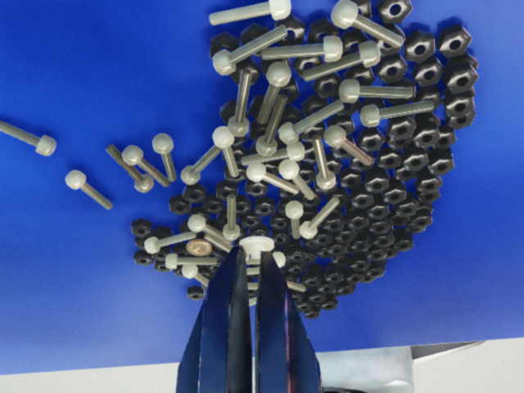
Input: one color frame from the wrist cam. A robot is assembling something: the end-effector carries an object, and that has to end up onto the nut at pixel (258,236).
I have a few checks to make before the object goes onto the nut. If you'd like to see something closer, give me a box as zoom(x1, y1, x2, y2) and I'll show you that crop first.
zoom(170, 130, 330, 290)
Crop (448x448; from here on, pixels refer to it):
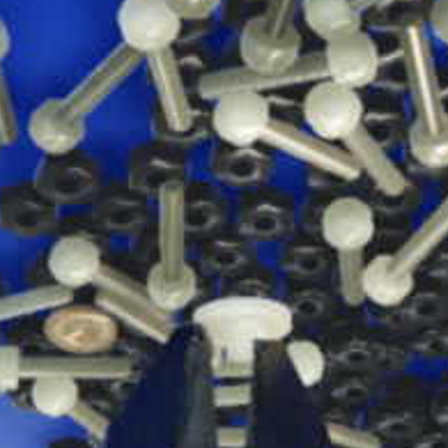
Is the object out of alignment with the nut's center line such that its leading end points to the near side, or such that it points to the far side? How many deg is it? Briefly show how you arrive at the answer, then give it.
Leading end at [241, 316]
10 mm back along its center line: [244, 397]
If it were straight, that would be at [241, 387]
The difference has a component of 12.4 px to the far side
At about 4.9 px/mm, that's 12.4 / 4.9 = 2.5 mm
Its rear end leans asin(2.5 / 10) = 14° that way, so its leading end points to the near side
Final answer: 14 degrees to the near side
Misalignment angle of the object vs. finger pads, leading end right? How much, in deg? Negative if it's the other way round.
1
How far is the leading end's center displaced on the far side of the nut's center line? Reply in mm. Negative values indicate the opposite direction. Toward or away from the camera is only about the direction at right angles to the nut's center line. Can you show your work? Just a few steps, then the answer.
Leading end at [241, 316], nut at [246, 297]
Gap along the axis ≈ 16.7 mm
Pushed straight on, it lands at [242, 209]
Its miss has a component of 87.1 px to the near side
Scale that way ≈ 4.82 px/mm
Offset = 87.1 / 4.82 = 18.1 mm
Final answer: -18.1
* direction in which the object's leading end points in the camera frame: [-0.03, -0.89, 0.46]
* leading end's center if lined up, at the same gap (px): [246, 400]
